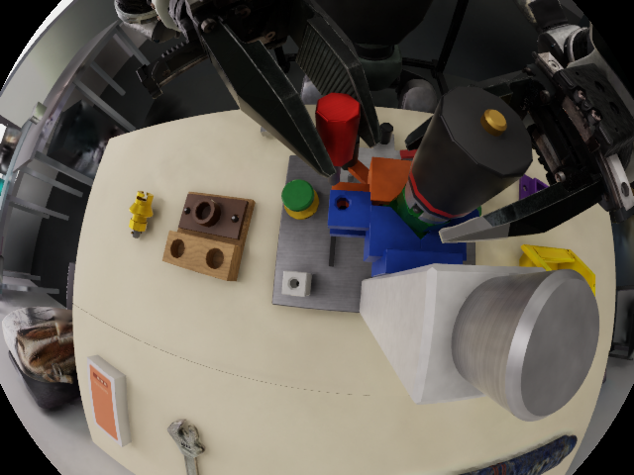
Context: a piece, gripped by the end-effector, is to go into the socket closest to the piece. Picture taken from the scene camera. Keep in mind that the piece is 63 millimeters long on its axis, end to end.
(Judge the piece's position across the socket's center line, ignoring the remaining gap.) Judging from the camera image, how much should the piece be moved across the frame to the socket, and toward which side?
5 mm toward the right
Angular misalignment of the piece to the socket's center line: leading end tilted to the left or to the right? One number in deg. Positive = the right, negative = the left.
-4
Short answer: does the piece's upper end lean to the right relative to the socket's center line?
Yes
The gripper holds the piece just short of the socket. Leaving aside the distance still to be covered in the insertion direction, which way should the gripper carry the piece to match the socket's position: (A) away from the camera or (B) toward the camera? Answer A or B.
B
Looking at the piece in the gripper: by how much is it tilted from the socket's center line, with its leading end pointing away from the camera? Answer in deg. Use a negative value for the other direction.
-1
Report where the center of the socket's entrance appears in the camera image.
(342, 202)
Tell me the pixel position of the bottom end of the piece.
(333, 184)
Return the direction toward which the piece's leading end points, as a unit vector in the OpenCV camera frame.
[0.03, 0.22, 0.98]
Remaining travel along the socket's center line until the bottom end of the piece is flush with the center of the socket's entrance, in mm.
8 mm
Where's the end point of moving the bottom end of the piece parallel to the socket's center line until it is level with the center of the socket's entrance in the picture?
(333, 189)
